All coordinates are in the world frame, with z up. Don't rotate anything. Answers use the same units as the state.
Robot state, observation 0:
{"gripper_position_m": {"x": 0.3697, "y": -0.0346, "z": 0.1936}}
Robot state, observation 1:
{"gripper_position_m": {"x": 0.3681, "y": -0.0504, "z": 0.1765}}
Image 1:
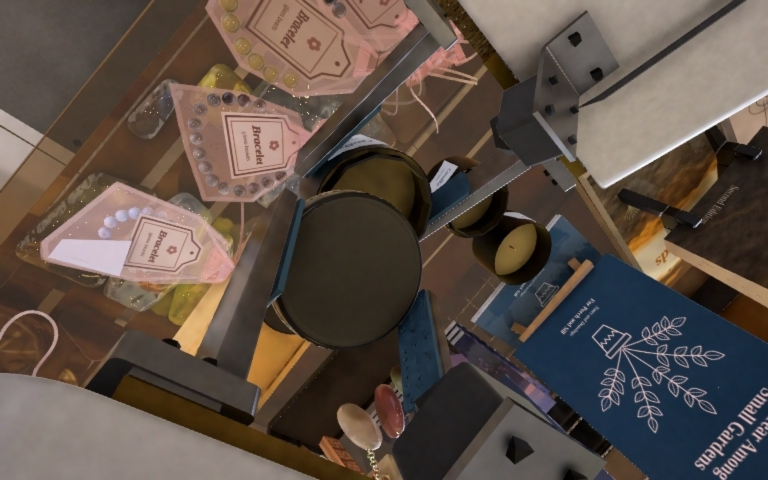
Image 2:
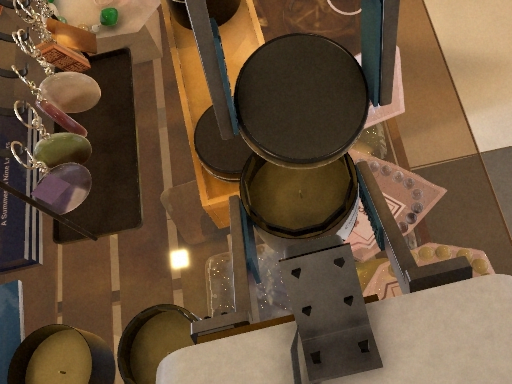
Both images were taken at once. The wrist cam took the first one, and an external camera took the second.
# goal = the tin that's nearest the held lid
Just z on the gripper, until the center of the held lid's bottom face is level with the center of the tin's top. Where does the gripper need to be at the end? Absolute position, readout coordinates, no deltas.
{"x": 0.3681, "y": -0.0504, "z": 0.1465}
